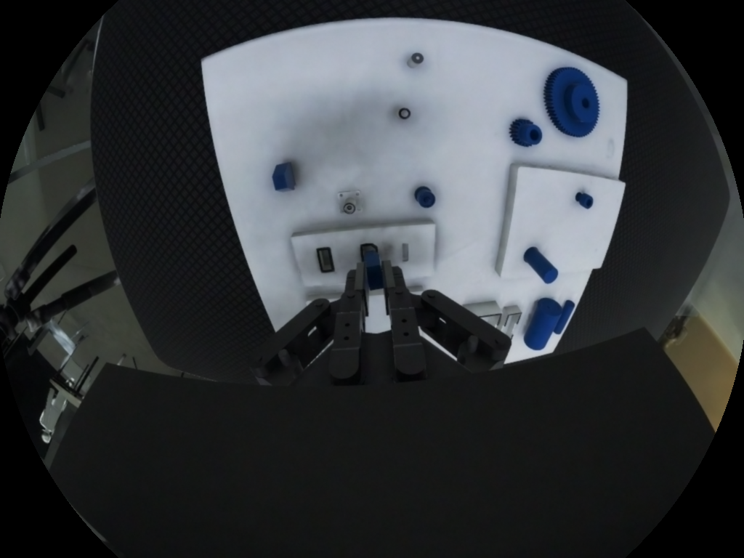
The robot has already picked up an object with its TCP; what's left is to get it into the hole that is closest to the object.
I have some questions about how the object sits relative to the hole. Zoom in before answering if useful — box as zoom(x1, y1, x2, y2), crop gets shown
zoom(330, 210, 430, 310)
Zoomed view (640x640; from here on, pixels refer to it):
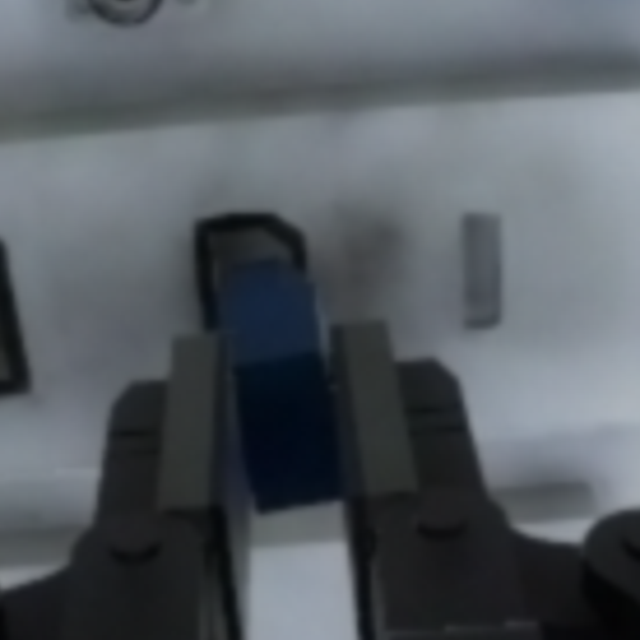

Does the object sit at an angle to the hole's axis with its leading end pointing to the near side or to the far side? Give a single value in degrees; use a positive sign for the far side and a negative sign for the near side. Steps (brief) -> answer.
If it were straight, the object would be seen about 31° from end-on
It's seen about 32° from end-on
Its tail end leans 32 - 31 = 1° to the far side, so its leading end points to the near side
Answer: -1

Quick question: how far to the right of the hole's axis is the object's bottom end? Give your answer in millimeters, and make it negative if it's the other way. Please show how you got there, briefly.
Leading end at (280, 318), hole at (255, 294)
Gap along the axis ≈ 6.1 mm
Pushed straight in, it lands at (278, 294)
Its miss has a component of 23.1 px right
Scale that way ≈ 7.83 px/mm
Offset = 23.1 / 7.83 = 3.0 mm
Answer: 3.0
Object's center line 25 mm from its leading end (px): (288, 435)
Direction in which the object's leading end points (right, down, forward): [-0.03, -0.58, 0.81]
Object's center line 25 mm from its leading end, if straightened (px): (290, 432)
